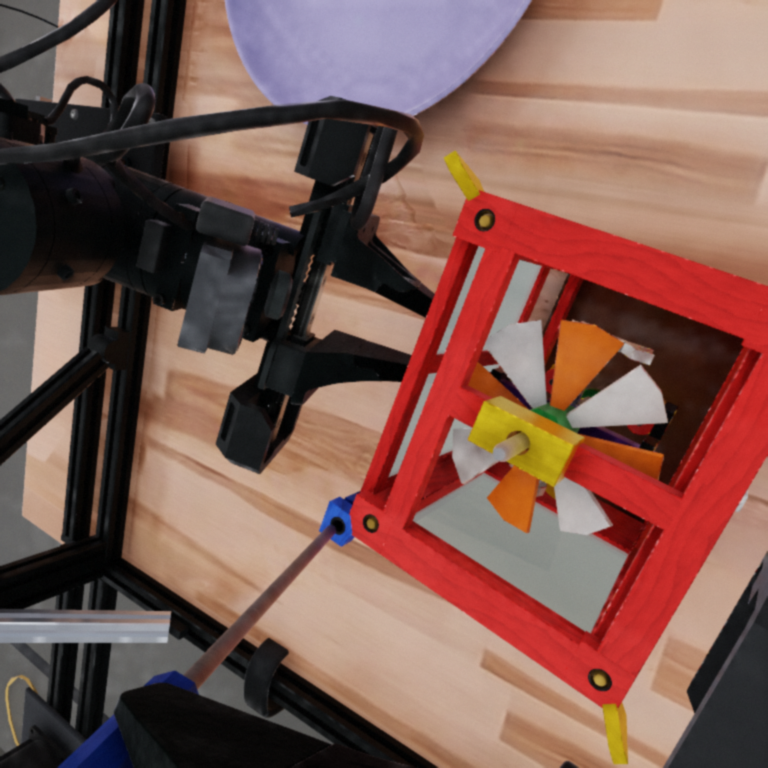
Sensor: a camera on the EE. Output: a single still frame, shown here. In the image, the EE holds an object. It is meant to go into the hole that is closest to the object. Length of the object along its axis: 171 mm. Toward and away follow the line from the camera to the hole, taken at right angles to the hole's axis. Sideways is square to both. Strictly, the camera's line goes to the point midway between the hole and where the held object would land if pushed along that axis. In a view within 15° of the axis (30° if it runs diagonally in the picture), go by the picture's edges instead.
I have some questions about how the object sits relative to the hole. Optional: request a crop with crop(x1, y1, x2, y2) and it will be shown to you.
crop(280, 480, 380, 580)
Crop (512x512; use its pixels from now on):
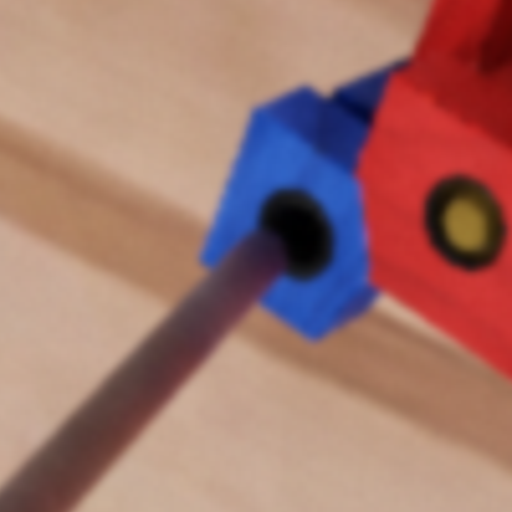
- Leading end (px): [271, 245]
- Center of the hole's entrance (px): [295, 234]

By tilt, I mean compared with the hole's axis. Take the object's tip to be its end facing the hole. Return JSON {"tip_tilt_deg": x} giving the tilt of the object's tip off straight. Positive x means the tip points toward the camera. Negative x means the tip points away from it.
{"tip_tilt_deg": -20}

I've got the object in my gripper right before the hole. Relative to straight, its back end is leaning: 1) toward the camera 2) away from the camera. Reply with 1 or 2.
1
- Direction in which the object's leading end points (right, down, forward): [0.17, -0.03, 0.99]
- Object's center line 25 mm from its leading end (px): [188, 335]
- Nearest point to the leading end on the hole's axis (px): [270, 247]
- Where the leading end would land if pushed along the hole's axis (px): [296, 232]
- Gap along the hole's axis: 3.6 mm
